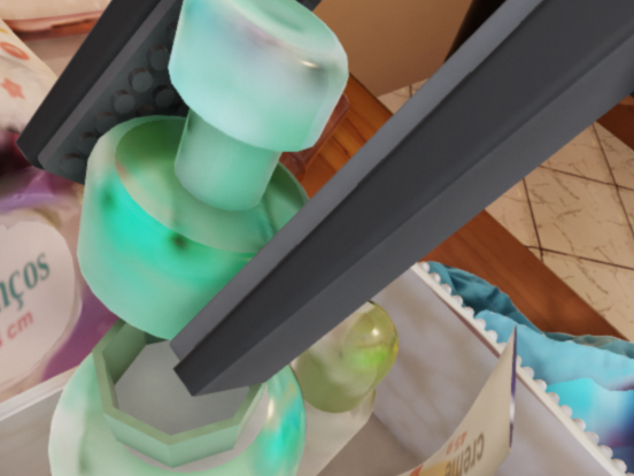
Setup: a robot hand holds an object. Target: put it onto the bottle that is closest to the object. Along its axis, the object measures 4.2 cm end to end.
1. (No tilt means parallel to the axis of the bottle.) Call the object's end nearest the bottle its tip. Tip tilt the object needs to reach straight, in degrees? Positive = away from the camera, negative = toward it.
+7°

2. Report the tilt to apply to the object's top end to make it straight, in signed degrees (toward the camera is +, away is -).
+7°

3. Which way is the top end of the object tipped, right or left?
It's tipped right.

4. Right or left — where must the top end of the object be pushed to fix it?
It must be pushed to the left.

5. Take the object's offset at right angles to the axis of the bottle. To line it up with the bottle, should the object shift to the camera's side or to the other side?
the camera's side

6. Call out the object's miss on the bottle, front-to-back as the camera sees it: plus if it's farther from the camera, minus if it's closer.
+15.3 mm
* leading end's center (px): (188,264)
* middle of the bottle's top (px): (184,360)
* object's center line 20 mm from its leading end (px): (222,171)
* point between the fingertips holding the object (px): (155,262)
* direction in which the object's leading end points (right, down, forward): [-0.46, 0.58, 0.67]
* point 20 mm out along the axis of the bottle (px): (181,294)
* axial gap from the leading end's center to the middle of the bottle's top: 0.0057 m
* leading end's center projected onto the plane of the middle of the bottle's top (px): (189,282)
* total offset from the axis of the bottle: 0.0154 m
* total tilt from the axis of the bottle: 16°
